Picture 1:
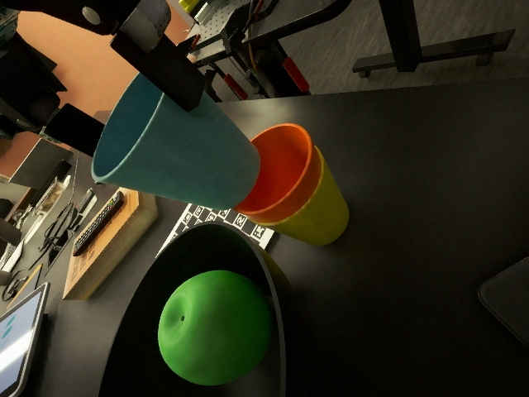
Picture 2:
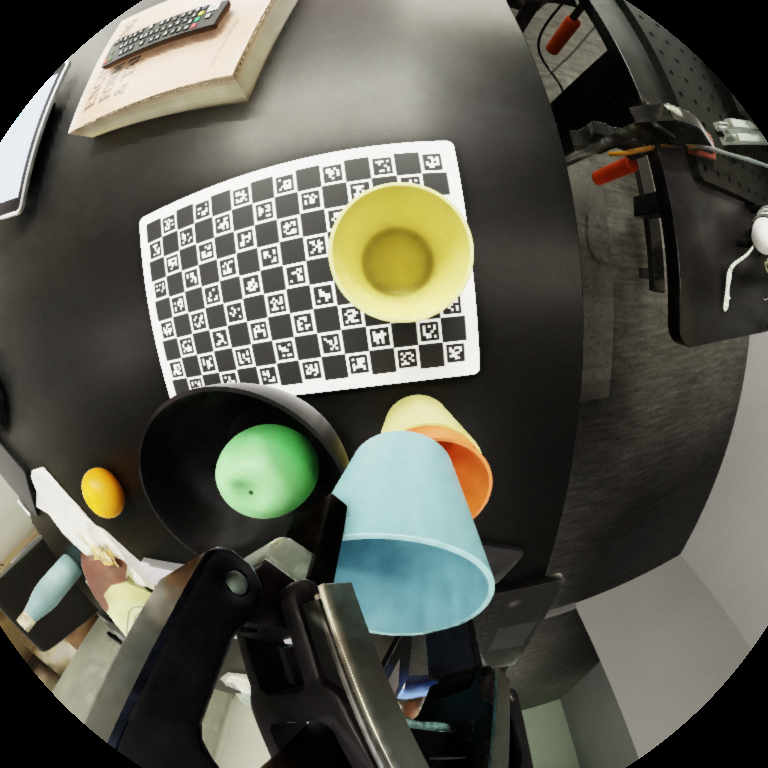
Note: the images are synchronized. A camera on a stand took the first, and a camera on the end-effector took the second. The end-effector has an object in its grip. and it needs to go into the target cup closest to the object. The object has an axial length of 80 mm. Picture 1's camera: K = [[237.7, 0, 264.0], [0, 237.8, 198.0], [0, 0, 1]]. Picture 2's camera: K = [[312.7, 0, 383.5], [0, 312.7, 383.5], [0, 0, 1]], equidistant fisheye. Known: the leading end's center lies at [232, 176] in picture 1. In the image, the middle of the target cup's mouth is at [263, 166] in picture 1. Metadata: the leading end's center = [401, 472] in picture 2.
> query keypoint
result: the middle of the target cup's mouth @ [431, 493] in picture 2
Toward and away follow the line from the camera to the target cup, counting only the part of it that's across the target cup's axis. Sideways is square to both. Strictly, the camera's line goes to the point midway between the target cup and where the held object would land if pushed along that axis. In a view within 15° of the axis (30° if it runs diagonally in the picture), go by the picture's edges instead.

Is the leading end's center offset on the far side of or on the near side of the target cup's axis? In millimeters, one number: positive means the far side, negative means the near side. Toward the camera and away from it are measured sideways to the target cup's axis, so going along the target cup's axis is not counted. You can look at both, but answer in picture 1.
16.8
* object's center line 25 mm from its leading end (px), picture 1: [207, 161]
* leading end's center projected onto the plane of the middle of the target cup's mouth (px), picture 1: [236, 179]

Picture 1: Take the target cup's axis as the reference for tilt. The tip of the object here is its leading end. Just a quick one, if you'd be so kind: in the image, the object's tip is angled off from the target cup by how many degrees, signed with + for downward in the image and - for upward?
-5°

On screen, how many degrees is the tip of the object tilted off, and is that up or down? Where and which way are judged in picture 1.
5°, up
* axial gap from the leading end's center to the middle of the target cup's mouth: 5.0 mm

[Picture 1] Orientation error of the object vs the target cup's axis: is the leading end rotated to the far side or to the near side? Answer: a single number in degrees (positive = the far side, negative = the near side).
4

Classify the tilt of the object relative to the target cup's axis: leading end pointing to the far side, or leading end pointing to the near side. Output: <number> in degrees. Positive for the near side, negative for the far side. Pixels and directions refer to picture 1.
-4

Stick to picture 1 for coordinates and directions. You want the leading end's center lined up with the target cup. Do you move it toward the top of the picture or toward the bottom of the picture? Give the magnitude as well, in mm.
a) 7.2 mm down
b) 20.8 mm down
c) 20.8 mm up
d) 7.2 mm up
c

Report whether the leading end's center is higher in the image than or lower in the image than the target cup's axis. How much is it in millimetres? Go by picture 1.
20.8 mm lower
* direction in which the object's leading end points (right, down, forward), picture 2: [0.10, -0.37, 0.93]
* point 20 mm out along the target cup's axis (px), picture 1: [246, 150]
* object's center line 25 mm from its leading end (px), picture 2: [399, 502]
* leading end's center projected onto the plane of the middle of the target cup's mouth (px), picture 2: [401, 468]

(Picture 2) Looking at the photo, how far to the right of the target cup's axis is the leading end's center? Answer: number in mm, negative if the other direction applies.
-15.6

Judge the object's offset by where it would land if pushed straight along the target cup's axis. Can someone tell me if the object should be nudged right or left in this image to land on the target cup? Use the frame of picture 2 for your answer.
It should be nudged right.

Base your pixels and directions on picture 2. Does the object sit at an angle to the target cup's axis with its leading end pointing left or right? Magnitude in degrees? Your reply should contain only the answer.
6 degrees right
